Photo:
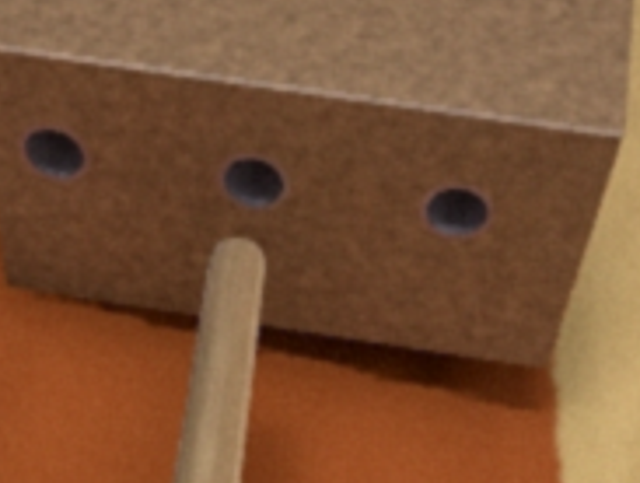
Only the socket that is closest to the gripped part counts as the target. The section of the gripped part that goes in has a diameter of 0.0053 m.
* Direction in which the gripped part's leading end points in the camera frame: [0.11, -0.85, 0.52]
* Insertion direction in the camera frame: [0.18, -0.85, 0.50]
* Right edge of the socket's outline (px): (283, 190)
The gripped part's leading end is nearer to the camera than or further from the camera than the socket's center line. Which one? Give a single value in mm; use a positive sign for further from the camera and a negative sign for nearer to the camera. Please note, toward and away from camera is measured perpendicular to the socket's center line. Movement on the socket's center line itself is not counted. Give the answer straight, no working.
-4.7
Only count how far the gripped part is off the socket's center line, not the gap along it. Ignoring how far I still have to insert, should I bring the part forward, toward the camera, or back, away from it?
I should bring it back.
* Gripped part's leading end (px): (238, 253)
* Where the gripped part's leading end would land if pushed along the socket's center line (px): (264, 148)
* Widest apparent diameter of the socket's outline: 61 px
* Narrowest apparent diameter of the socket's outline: 46 px
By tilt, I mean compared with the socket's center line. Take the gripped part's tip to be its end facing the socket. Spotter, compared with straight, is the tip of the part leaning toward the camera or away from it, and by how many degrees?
Away from the camera, 2°
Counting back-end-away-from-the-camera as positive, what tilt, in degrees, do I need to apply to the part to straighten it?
2 degrees
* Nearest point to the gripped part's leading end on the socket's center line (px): (228, 286)
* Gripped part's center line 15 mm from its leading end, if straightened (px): (209, 376)
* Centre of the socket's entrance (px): (253, 182)
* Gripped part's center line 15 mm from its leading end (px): (221, 375)
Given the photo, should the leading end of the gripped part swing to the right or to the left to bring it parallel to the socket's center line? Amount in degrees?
4° right
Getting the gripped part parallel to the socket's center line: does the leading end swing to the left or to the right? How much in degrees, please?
4° right
